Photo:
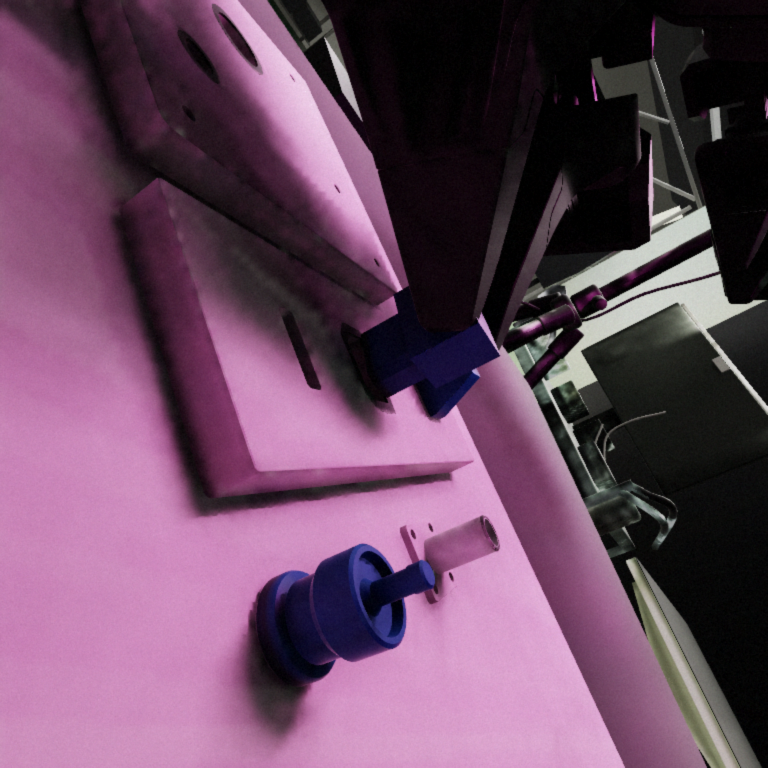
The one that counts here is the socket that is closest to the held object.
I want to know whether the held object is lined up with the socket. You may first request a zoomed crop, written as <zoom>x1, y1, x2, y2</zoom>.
<zoom>330, 310, 480, 460</zoom>
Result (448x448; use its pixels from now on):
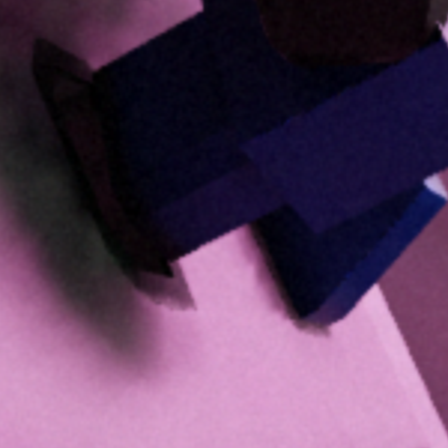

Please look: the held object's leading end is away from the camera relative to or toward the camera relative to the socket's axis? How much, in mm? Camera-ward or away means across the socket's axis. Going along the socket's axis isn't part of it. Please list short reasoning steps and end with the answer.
Leading end at [128, 157], socket at [107, 169]
Gap along the axis ≈ 2.2 mm
Pushed straight in, it lands at [104, 170]
Its miss has a component of 3.0 px toward the camera
Scale that way ≈ 4.1 px/mm
Offset = 3.0 / 4.1 = 0.7 mm
=> Toward, 0.7 mm

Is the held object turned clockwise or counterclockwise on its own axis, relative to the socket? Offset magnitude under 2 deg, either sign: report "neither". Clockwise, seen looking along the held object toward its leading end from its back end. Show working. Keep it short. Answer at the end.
Across its leading end, its midline runs from [101, 129] to [154, 184]
Matched to the socket, that would run from [107, 148] to [148, 165]
So it's rolled about 27° clockwise
=> Clockwise

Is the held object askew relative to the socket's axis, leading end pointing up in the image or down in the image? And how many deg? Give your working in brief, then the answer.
Leading end at [128, 157]
10 mm back along its center line: [239, 97]
If it were straight, that would be at [238, 95]
The difference has a component of 2.4 px down in the image
At about 13.28 px/mm, that's 2.4 / 13.28 = 0.2 mm
Its back end leans asin(0.2 / 10) = 1° that way, so its leading end points up in the image
=> Up, 1 deg

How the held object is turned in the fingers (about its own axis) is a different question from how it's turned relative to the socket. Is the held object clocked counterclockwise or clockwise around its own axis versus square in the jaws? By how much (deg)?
Clockwise, 16 deg

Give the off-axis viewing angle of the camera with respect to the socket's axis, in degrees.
71 deg

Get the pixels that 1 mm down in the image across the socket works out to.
12.8

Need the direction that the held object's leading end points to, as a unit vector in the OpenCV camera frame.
[-0.85, 0.44, 0.30]

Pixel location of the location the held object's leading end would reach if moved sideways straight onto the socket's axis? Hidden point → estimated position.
[131, 156]

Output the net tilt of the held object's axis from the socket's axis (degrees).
1 deg
